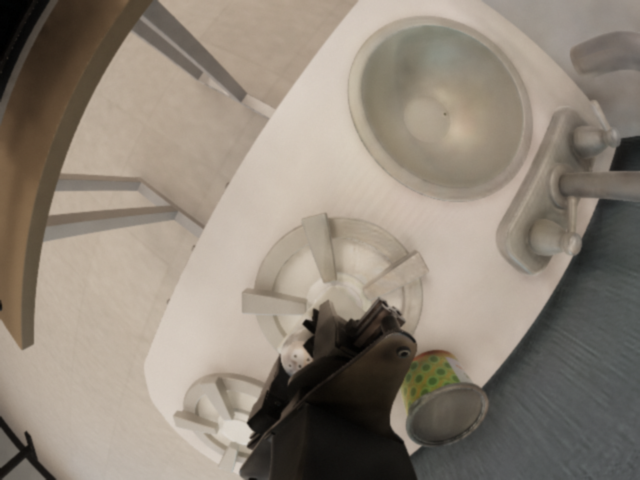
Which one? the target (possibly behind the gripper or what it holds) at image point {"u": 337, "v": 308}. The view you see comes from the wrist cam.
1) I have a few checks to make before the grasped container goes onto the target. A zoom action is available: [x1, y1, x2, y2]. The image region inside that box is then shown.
[240, 220, 440, 420]
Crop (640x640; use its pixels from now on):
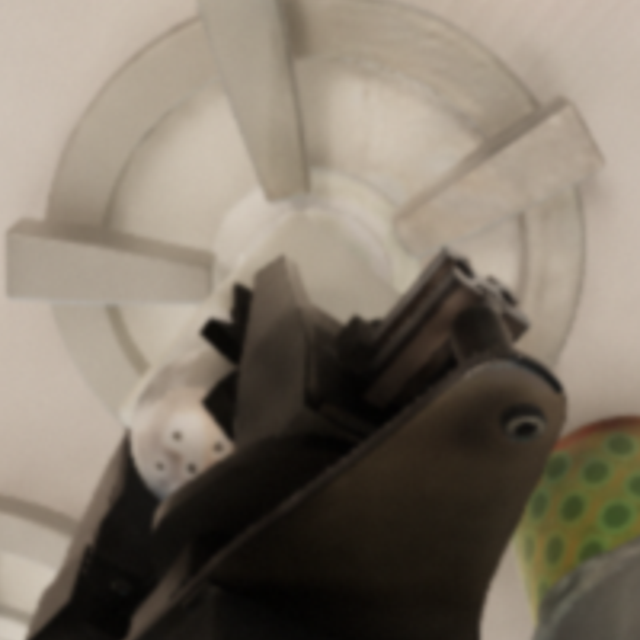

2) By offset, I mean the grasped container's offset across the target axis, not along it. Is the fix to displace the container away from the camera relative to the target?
No

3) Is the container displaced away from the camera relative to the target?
Yes

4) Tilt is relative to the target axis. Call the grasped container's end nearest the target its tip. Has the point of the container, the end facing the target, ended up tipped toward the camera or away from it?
Away from it
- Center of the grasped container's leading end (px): (309, 317)
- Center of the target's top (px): (313, 282)
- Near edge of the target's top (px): (316, 207)
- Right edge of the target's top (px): (392, 284)
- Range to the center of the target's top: 21.1 cm
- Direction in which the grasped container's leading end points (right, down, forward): [0.28, -0.02, 0.96]
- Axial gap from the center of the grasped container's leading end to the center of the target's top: 15 mm
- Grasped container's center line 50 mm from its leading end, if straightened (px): (304, 438)
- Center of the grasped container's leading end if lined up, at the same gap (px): (312, 308)
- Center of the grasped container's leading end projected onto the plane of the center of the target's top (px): (310, 292)
